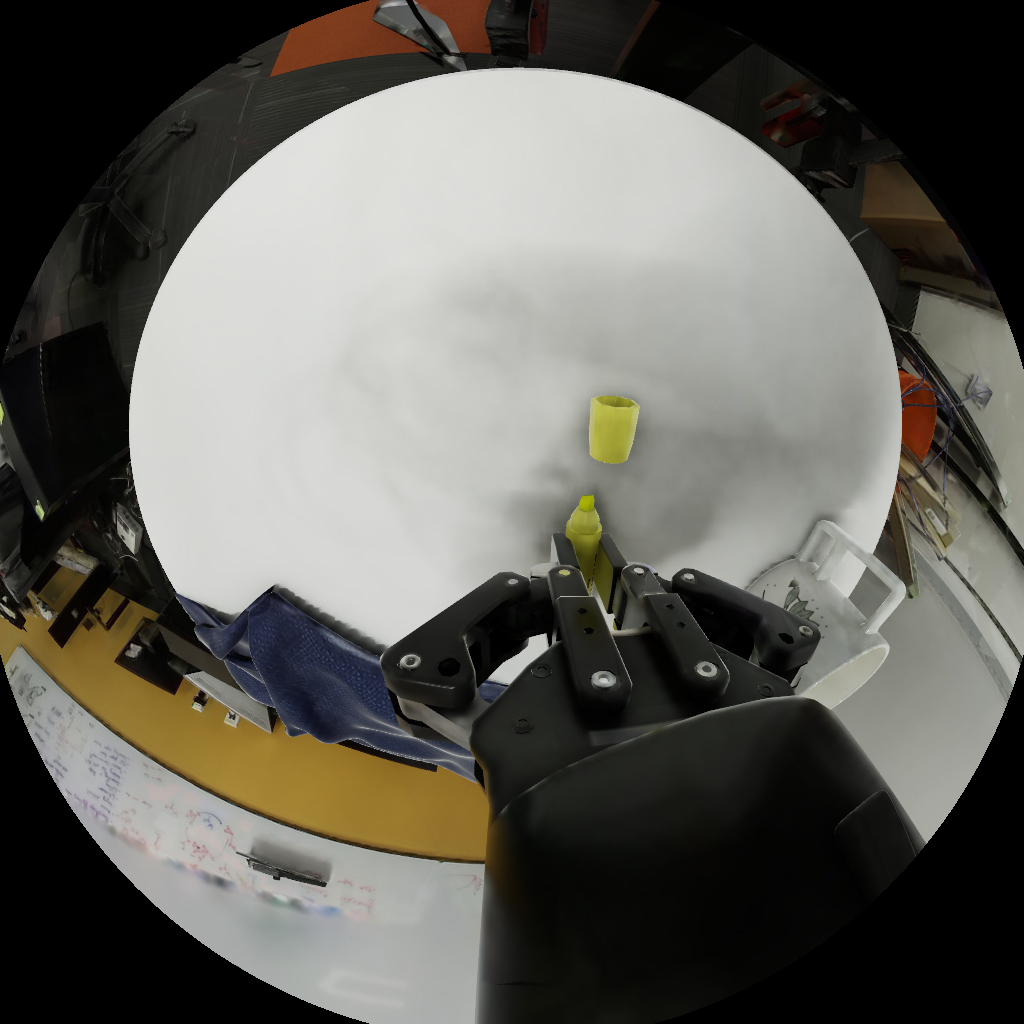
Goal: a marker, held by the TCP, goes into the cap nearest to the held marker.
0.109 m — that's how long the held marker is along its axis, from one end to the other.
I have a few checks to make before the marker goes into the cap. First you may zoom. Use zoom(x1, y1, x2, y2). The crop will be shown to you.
zoom(520, 430, 650, 560)
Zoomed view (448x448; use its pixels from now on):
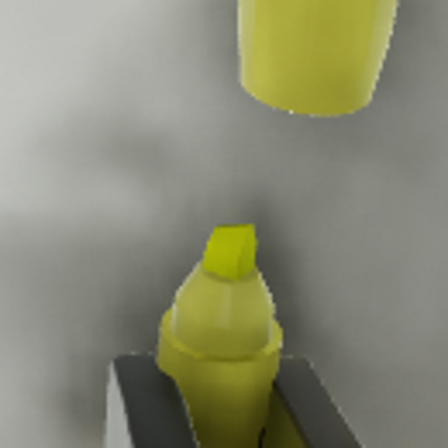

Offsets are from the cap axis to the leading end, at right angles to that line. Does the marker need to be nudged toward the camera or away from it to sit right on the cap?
Away from it

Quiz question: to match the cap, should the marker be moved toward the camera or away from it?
Away from it

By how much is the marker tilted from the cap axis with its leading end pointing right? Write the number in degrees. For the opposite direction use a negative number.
-1

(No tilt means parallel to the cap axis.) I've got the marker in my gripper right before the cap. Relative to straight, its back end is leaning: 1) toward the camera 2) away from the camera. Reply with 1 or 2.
1

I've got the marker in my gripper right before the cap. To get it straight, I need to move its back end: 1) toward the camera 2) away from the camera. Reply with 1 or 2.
2
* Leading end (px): (237, 220)
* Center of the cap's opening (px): (305, 87)
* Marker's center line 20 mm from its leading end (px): (221, 357)
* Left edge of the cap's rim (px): (245, 78)
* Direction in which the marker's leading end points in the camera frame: [0.00, -0.87, -0.50]
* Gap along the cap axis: 16.3 mm
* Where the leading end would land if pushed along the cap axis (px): (252, 100)
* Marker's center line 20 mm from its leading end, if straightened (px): (219, 350)
